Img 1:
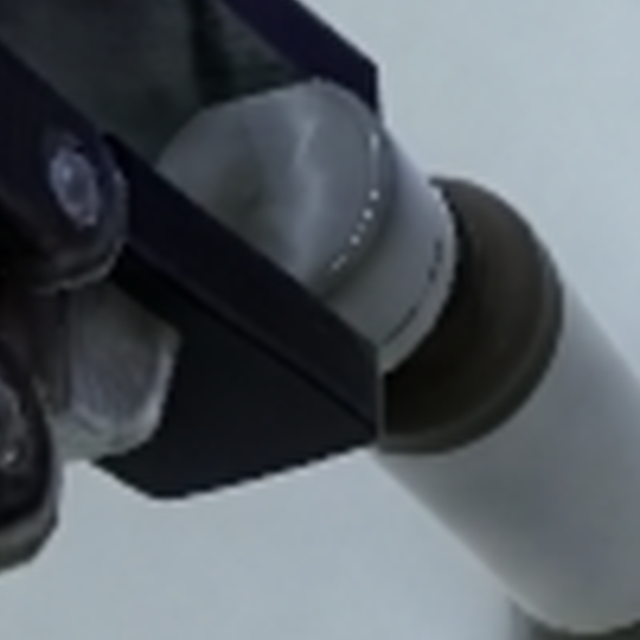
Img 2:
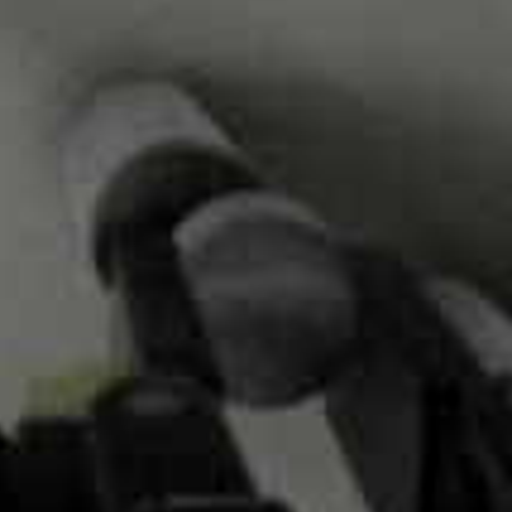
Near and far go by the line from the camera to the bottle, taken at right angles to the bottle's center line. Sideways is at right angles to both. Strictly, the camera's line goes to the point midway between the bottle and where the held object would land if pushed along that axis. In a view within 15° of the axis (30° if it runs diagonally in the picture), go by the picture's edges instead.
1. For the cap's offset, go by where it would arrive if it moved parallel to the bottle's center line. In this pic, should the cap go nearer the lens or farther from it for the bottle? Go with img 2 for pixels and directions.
Nearer

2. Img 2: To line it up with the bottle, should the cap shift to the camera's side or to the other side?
the camera's side

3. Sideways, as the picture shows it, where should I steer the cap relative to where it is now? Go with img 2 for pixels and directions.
Further left
